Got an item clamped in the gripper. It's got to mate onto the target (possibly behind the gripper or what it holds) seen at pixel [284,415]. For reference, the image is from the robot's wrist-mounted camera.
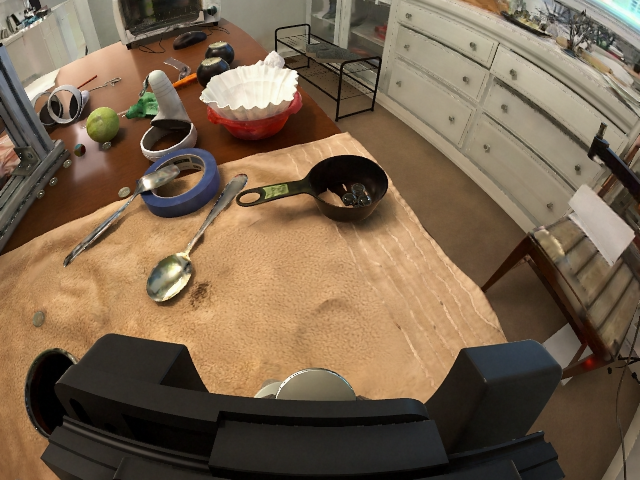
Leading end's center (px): (315, 407)
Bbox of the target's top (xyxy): [248, 381, 320, 449]
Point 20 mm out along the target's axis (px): (280, 413)
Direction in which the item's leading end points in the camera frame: [-0.02, 0.42, 0.91]
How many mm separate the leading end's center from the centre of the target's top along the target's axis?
Can't tell exactly when looking along the axis: probably 0 to 18 mm. A side view would help.
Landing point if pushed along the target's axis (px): (315, 408)
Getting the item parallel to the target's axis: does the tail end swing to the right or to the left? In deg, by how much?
Hard to tell from this view: probably between 24° left and 9° right. A closer look or another angle would help.
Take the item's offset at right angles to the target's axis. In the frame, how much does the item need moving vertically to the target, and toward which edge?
4 mm, toward the bottom edge
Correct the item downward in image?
Yes
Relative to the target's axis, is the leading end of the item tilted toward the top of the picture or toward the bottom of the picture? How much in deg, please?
Can't tell exactly from this view: probably between 31° up and 1° down. A closer look or another angle would help.
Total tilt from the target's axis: 10°
